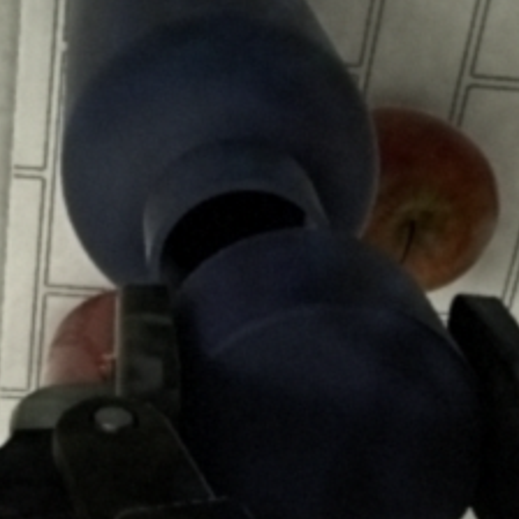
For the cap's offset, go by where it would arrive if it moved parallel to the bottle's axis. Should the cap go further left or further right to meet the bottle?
left
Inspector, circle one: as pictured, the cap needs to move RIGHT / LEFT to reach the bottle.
Left
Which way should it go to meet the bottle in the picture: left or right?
Left
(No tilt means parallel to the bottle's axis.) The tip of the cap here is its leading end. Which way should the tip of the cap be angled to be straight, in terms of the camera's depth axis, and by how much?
Toward the camera, 6°
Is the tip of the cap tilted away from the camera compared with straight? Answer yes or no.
yes
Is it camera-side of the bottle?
Yes.
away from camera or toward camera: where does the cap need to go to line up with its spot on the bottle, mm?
away from camera, 12 mm
